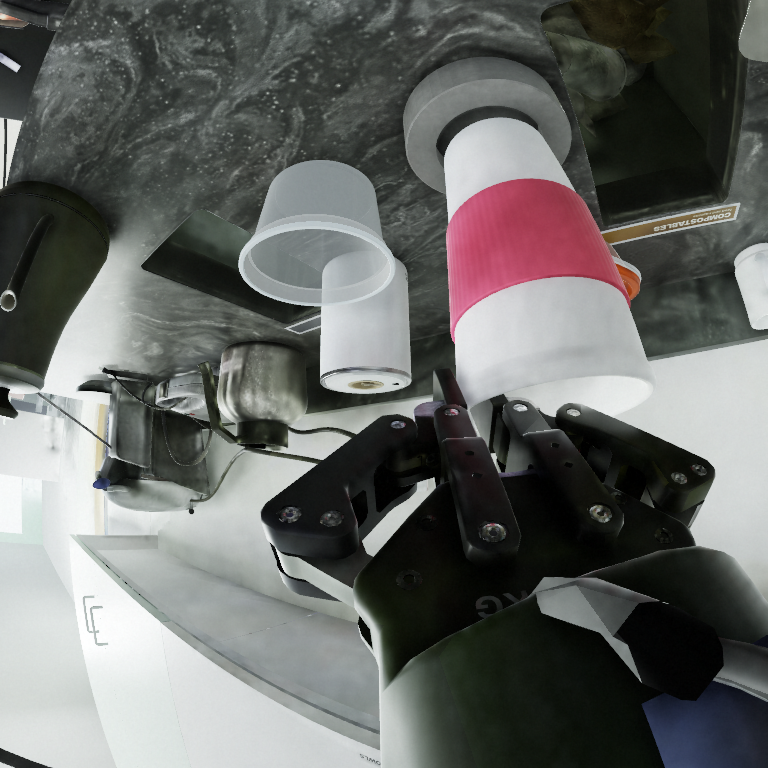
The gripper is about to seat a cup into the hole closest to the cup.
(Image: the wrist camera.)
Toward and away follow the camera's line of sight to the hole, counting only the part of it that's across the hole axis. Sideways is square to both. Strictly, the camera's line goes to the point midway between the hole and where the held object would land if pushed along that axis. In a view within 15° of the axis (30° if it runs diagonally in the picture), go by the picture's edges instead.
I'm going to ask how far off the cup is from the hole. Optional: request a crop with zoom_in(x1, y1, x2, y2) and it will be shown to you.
zoom_in(250, 90, 710, 550)
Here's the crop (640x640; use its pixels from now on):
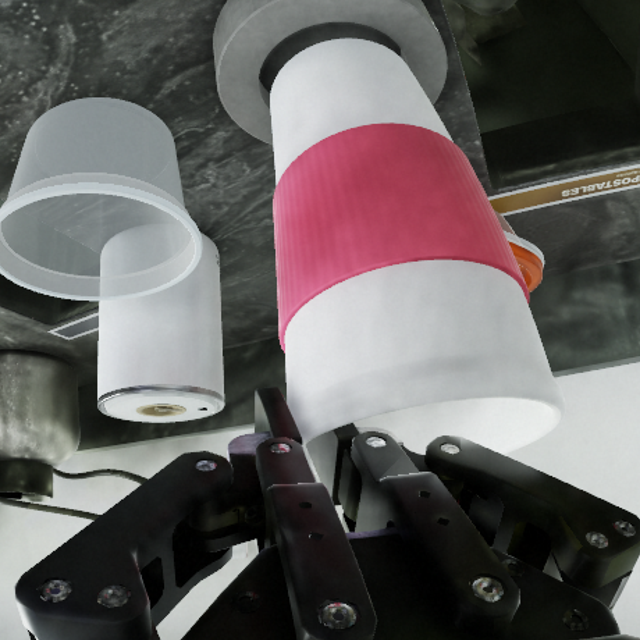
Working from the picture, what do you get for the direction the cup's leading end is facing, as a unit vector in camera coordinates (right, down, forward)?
[-0.02, -0.94, 0.33]
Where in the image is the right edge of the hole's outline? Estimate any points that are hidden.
(408, 67)
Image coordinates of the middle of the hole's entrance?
(334, 80)
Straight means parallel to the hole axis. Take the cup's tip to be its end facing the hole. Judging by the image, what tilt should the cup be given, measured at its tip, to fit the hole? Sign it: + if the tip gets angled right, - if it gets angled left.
2°
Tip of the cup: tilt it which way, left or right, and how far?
2° to the right
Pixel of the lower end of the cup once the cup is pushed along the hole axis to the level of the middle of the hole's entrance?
(338, 79)
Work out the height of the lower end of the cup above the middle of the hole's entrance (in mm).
12.9 mm
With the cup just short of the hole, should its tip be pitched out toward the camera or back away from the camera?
Out toward the camera
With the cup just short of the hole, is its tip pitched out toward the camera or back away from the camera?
Back away from the camera
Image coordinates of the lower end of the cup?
(343, 97)
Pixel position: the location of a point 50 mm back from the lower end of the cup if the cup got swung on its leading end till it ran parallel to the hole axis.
(365, 181)
